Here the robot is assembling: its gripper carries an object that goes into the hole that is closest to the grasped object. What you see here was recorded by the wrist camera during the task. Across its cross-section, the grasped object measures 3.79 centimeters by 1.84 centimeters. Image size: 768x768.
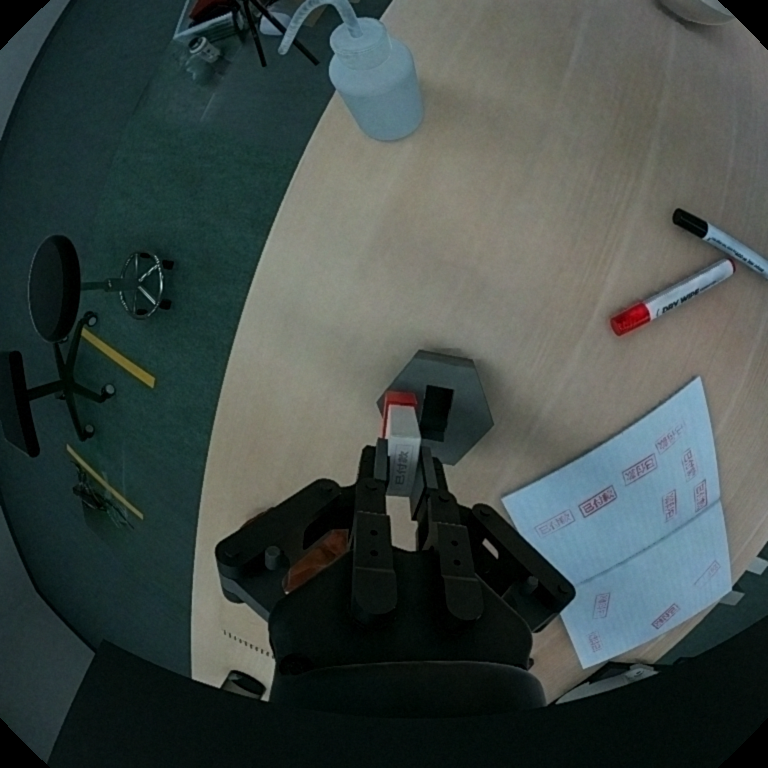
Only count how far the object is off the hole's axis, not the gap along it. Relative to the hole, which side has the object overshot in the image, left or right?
Left
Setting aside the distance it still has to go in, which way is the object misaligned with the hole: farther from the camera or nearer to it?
Farther
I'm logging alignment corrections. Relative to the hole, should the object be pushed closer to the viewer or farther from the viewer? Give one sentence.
It should be pushed closer to the viewer.
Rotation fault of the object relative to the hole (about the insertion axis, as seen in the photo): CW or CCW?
CCW
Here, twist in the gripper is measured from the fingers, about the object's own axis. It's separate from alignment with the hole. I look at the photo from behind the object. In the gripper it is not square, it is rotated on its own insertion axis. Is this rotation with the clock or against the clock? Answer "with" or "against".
against
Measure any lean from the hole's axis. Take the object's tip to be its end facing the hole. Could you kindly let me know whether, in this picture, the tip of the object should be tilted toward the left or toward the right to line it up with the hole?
The tip should be tilted toward the right.
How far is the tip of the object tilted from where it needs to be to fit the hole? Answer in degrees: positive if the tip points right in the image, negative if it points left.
-11°
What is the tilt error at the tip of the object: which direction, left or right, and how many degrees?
Left, 11°
